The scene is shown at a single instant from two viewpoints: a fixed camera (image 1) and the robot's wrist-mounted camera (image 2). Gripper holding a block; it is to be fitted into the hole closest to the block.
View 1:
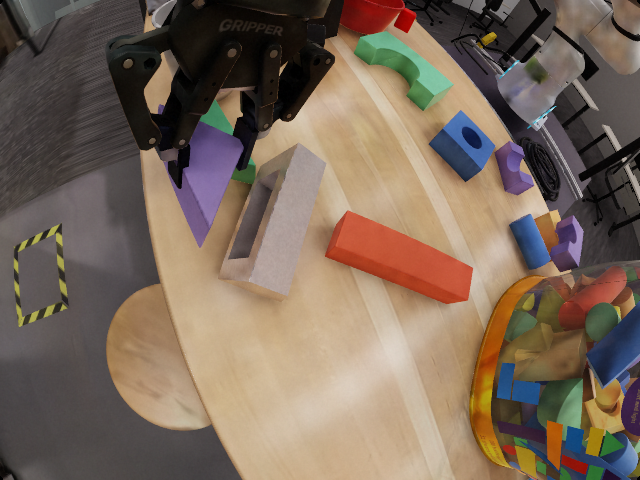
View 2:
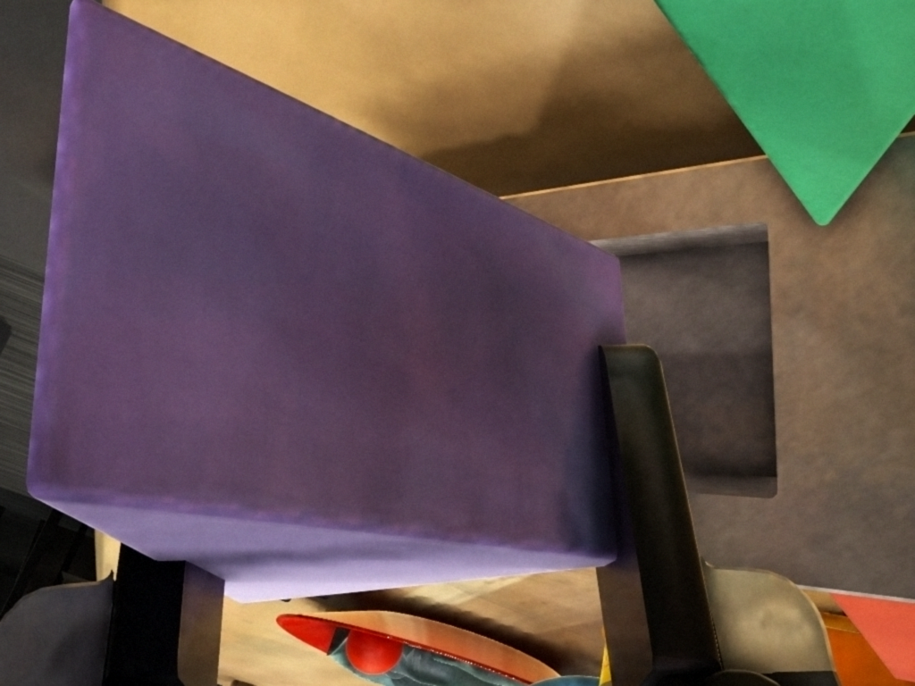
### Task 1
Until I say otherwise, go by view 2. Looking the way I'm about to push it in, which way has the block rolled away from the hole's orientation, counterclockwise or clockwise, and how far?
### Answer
Counterclockwise, 11°.

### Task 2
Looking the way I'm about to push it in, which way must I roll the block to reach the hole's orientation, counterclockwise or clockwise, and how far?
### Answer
Clockwise, 11°.

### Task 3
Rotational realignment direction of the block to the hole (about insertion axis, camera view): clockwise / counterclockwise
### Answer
clockwise

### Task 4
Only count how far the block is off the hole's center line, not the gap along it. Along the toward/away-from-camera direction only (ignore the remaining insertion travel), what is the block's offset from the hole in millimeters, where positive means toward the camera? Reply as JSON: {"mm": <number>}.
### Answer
{"mm": -2.8}

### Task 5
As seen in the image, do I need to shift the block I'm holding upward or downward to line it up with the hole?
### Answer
upward

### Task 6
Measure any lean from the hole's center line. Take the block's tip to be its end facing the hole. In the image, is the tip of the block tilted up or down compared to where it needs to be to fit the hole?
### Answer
down
